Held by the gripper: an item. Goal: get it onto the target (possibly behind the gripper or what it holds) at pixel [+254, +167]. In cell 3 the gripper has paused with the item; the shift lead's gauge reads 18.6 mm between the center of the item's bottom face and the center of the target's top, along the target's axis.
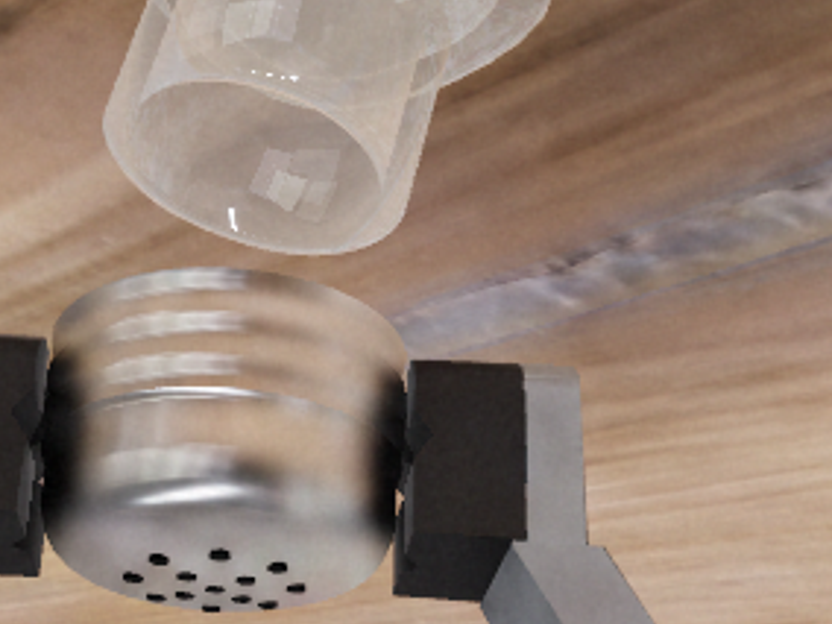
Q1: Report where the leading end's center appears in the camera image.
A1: (229, 357)
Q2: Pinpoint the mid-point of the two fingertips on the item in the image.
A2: (230, 361)
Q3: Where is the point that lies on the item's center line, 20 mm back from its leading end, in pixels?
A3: (216, 562)
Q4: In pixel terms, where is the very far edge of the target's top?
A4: (231, 243)
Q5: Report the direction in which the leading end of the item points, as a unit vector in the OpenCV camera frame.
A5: [0.03, -0.89, 0.45]
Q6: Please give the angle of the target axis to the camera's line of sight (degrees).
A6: 57 degrees
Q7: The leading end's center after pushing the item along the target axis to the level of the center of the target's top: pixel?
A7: (280, 195)
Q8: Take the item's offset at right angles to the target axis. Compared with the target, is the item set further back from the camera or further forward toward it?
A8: Further back
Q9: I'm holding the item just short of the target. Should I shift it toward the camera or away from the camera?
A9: I should shift it toward the camera.
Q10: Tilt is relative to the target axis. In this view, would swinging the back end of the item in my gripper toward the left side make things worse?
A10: No
